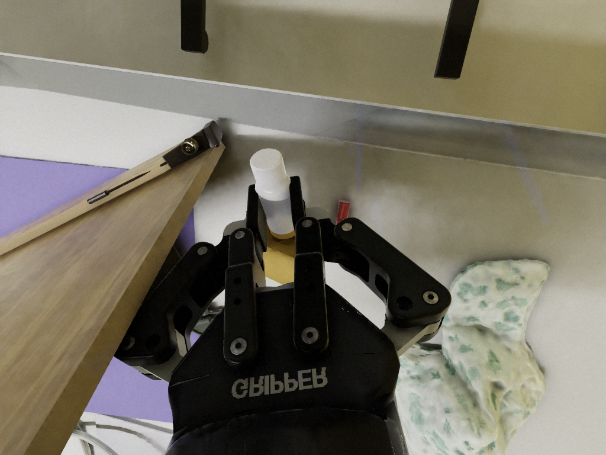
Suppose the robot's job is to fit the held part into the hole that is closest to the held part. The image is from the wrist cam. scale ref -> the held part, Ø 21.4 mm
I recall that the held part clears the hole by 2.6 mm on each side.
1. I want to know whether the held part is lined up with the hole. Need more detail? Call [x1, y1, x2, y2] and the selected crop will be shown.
[210, 120, 390, 300]
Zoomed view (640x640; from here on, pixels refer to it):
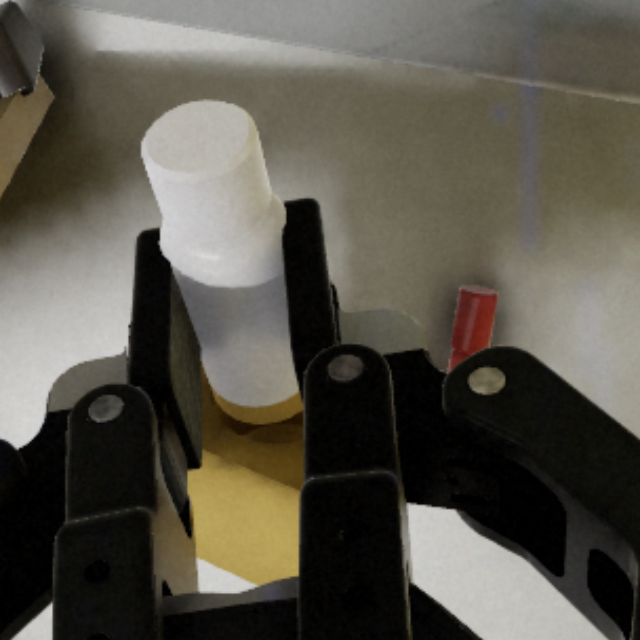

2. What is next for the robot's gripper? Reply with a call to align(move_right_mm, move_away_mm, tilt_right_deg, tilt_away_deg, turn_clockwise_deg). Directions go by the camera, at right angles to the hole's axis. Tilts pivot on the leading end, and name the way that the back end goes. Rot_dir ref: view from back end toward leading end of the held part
align(1.8, 0.2, 8, 2, 0)
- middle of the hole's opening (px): (278, 387)
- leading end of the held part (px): (268, 383)
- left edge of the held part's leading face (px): (216, 390)
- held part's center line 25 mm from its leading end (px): (244, 300)
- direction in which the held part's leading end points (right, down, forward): [0.12, 0.58, 0.80]
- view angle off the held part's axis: 37 degrees
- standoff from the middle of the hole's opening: 2 mm
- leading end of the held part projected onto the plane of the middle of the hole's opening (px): (269, 389)
